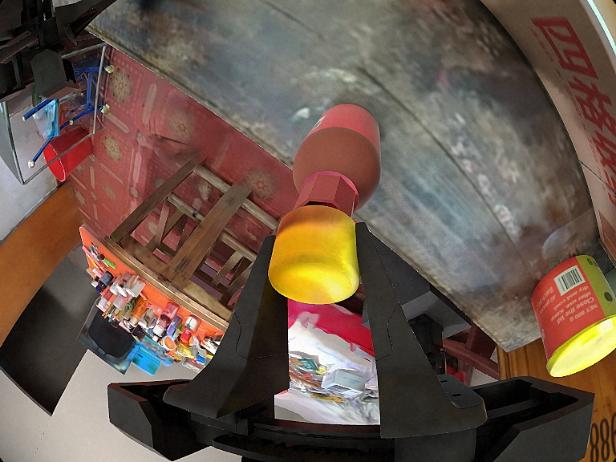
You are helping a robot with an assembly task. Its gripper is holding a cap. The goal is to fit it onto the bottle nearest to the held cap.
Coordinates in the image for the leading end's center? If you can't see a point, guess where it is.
[318, 232]

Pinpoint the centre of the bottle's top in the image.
[321, 223]

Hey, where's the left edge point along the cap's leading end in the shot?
[280, 224]

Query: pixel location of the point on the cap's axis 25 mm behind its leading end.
[313, 282]

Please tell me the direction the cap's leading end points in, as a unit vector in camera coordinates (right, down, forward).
[0.10, -0.73, 0.68]

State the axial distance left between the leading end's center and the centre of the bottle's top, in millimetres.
9.0 mm

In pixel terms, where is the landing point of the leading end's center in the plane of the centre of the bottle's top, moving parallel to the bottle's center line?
[322, 219]

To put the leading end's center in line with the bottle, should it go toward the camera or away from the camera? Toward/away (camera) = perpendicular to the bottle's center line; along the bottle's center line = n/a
Away

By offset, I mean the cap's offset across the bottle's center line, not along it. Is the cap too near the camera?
Yes

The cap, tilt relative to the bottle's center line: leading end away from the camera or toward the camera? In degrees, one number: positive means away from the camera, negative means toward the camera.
-6

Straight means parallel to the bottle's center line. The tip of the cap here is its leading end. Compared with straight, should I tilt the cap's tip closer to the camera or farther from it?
Farther from the camera.

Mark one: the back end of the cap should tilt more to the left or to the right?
left

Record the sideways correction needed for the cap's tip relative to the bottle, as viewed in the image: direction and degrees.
Right, 9°
